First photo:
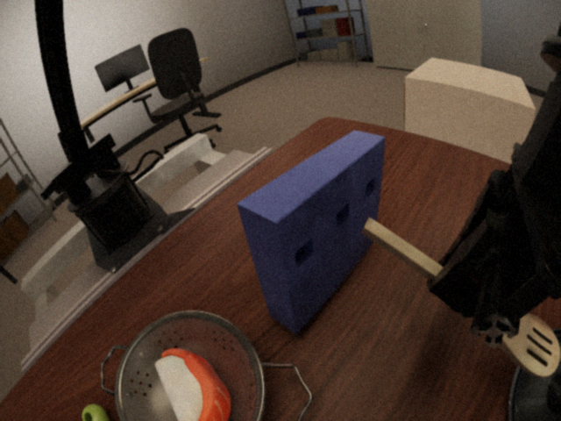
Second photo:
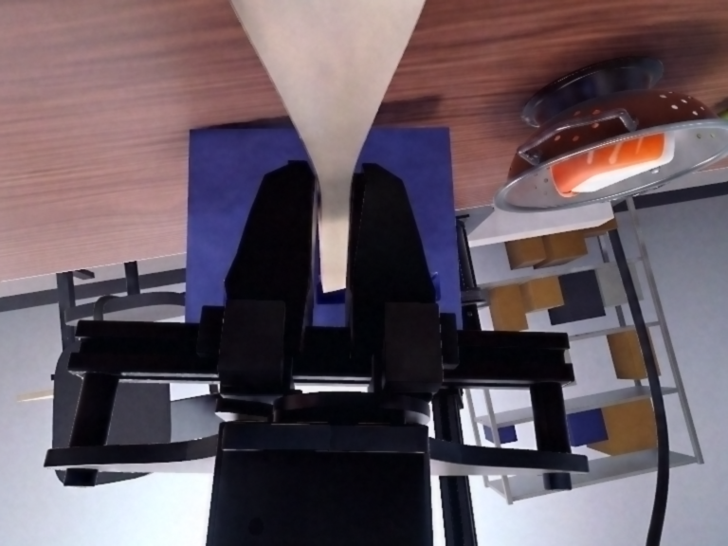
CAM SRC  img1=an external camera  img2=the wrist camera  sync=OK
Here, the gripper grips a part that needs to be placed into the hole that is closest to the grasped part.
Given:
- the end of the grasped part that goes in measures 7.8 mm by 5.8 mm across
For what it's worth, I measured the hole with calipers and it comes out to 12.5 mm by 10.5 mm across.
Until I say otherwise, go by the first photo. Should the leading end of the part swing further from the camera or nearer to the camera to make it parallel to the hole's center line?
Further

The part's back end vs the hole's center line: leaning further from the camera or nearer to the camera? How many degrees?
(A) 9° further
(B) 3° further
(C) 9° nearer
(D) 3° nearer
A

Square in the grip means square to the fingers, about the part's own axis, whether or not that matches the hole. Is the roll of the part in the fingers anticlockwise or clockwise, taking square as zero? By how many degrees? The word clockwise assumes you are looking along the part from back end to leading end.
11° anticlockwise

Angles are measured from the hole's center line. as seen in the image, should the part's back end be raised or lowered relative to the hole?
it should be raised.

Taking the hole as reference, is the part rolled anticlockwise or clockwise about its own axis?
Anticlockwise
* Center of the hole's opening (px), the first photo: x=343, y=215
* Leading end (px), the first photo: x=364, y=224
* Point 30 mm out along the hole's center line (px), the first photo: x=395, y=237
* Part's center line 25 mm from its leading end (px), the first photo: x=405, y=251
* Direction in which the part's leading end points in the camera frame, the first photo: [-0.74, -0.51, 0.44]
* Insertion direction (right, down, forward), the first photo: [-0.73, -0.33, 0.60]
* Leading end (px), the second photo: x=333, y=284
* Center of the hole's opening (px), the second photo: x=333, y=289
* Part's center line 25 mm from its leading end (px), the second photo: x=332, y=251
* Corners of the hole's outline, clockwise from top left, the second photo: x=315, y=275, x=350, y=274, x=350, y=303, x=315, y=304
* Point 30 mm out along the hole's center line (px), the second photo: x=332, y=275
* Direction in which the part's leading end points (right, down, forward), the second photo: [-0.04, 0.40, 0.91]
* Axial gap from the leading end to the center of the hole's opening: 12.8 mm
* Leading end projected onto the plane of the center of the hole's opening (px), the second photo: x=333, y=289
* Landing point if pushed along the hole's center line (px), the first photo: x=343, y=215

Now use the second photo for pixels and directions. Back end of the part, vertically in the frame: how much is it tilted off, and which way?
14°, up
